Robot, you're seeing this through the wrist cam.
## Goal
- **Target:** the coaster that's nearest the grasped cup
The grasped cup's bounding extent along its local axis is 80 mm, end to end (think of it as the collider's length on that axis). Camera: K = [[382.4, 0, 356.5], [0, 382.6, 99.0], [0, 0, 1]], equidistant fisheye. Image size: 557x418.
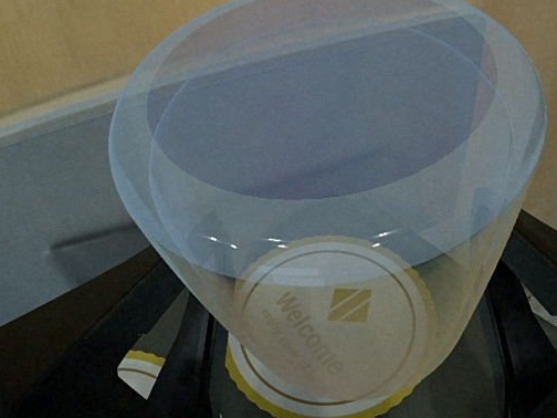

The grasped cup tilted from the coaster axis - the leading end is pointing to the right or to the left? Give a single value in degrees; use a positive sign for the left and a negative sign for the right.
-1.7

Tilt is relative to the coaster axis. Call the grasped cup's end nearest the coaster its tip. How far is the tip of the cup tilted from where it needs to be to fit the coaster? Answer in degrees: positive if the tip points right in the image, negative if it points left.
+1.7°

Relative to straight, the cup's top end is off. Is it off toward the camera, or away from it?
toward

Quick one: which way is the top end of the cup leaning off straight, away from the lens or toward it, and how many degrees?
Toward the lens, 5.3°

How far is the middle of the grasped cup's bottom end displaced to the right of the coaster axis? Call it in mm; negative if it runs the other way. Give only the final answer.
+10.7

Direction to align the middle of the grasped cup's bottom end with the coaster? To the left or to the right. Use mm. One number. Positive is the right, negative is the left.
-10.7

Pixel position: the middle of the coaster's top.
x=325, y=321

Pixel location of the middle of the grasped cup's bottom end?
x=351, y=285

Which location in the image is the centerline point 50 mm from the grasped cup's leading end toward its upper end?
x=335, y=184

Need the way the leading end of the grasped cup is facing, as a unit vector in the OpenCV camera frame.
[0.05, 0.77, 0.63]

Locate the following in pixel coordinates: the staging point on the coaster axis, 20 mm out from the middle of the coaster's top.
x=318, y=296

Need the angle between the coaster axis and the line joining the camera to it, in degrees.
24.1°

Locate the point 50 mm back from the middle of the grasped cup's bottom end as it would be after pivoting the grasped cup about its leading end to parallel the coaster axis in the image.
x=338, y=166

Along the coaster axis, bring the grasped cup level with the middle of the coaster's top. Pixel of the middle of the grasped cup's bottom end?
x=355, y=319

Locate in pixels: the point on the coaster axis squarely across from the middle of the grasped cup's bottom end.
x=315, y=286

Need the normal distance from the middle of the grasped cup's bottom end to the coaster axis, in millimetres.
10.9 mm
